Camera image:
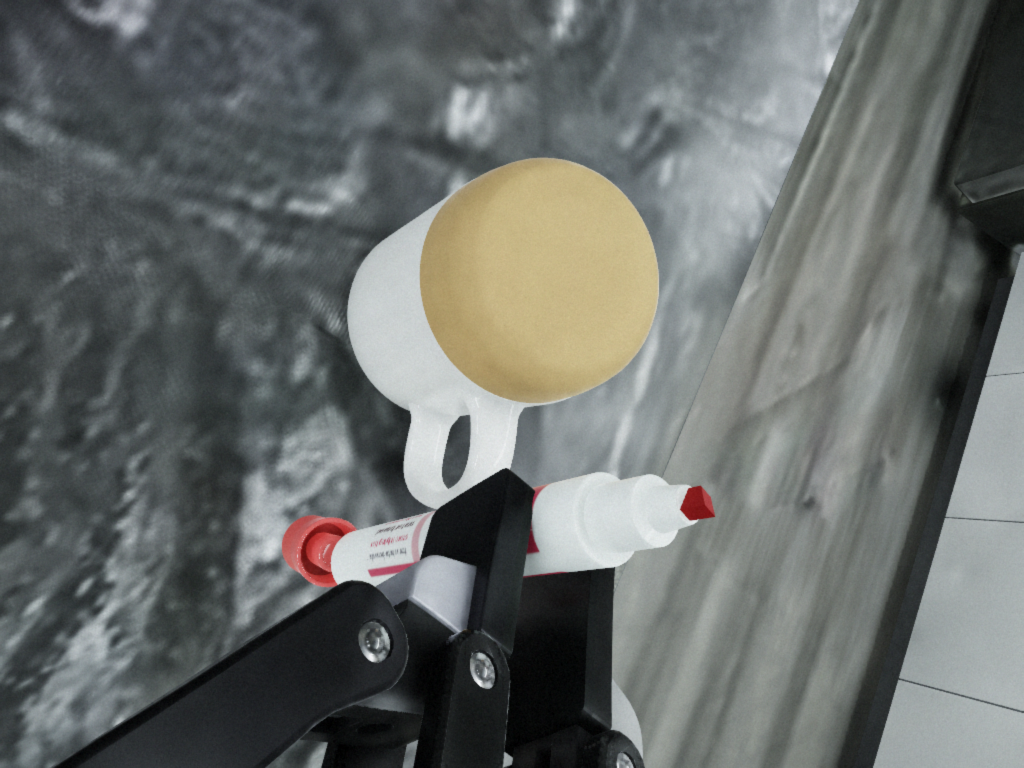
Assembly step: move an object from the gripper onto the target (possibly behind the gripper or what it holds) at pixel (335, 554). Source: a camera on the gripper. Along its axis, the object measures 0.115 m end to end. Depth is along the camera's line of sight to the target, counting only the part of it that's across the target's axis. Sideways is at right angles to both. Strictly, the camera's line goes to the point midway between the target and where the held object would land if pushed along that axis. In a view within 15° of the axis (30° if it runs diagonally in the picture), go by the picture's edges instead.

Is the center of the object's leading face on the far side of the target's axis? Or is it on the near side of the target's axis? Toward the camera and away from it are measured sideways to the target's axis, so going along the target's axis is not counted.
Far side
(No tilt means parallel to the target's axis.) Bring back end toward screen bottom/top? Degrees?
Toward screen bottom, 14°
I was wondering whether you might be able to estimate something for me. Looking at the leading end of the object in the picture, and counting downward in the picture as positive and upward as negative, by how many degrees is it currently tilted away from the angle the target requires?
+14°
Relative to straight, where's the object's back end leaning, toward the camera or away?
It's leaning away from the camera.
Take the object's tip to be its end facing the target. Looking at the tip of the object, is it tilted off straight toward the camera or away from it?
Toward
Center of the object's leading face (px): x=358, y=562
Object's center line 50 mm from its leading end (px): x=469, y=543
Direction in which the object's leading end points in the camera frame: [-0.63, 0.25, 0.74]
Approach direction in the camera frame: [-0.48, 0.08, 0.88]
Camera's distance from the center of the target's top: 21.9 cm
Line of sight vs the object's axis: 29 degrees
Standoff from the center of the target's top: 4 mm
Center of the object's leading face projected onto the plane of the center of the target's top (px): x=354, y=561
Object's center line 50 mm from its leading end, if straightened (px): x=431, y=591
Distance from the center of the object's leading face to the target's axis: 6 mm
